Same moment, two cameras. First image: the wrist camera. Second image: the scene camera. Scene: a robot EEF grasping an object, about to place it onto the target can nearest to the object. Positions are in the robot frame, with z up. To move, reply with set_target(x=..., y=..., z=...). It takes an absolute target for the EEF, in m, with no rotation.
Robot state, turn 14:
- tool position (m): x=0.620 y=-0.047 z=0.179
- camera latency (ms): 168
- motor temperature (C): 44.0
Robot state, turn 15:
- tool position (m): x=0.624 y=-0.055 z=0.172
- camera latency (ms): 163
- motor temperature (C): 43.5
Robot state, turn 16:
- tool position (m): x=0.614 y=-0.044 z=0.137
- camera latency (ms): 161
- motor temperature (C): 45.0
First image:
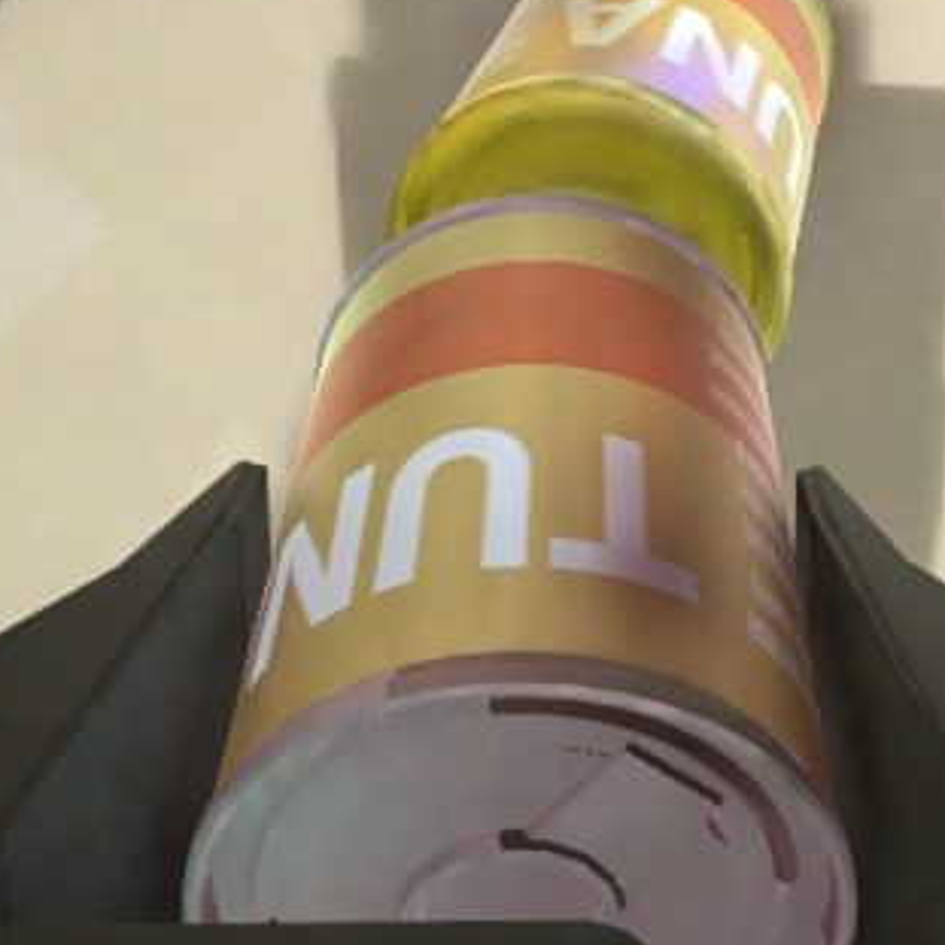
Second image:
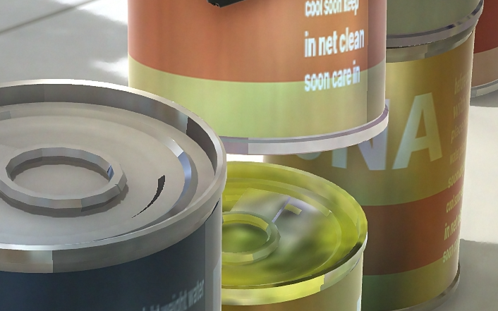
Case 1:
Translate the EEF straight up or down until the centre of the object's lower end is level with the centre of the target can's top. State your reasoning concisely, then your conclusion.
Now at x=0.614 y=-0.044 z=0.137
Move by x=0.000 y=0.000 z=-0.024
x: 0.614 + 0.000 = 0.614
y: -0.044 + 0.000 = -0.044
z: 0.137 - 0.024 = 0.113
=> set_target(x=0.614, y=-0.044, z=0.113)

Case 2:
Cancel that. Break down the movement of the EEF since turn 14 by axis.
x=-0.006 y=0.003 z=-0.042
